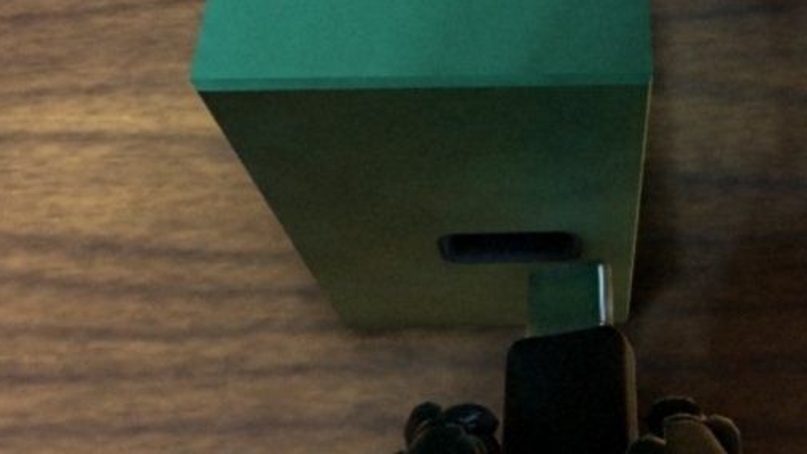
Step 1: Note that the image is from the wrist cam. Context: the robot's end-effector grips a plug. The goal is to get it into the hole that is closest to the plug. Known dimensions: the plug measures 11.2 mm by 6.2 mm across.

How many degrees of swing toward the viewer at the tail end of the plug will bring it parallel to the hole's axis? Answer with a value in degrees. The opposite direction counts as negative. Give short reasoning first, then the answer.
If it were straight, the plug would be seen about 70° from end-on
It's seen about 60° from end-on
Its tail end leans 70 - 60 = 10° toward the viewer, so its leading end points away from the viewer
So: -10
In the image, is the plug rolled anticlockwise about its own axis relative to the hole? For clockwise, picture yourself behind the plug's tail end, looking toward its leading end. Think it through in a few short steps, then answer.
Across its leading end, its midline runs from [528, 273] to [610, 258]
Matched to the hole, that would run from [526, 267] to [611, 265]
So it's rolled about 17° anticlockwise
So: yes
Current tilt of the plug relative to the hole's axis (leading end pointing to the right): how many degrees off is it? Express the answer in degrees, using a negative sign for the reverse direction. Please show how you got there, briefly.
Leading end at [569, 266]
10 mm back along its center line: [569, 366]
If it were straight, that would be at [569, 373]
The difference has a component of 0.8 px to the left
At about 11.11 px/mm, that's 0.8 / 11.11 = 0.1 mm
Its tail end leans asin(0.1 / 10) = 1° that way, so its leading end points to the right
So: +1
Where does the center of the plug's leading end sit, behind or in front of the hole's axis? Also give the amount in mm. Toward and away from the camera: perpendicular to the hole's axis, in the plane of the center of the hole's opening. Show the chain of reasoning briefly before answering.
Leading end at [569, 266], hole at [510, 247]
Gap along the axis ≈ 2.5 mm
Pushed straight in, it lands at [569, 241]
Its miss has a component of 6.3 px toward the viewer
Scale that way ≈ 3.71 px/mm
Offset = 6.3 / 3.71 = 1.7 mm
So: 1.7 mm in front
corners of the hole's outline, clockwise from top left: [440, 234], [575, 231], [576, 260], [449, 263]
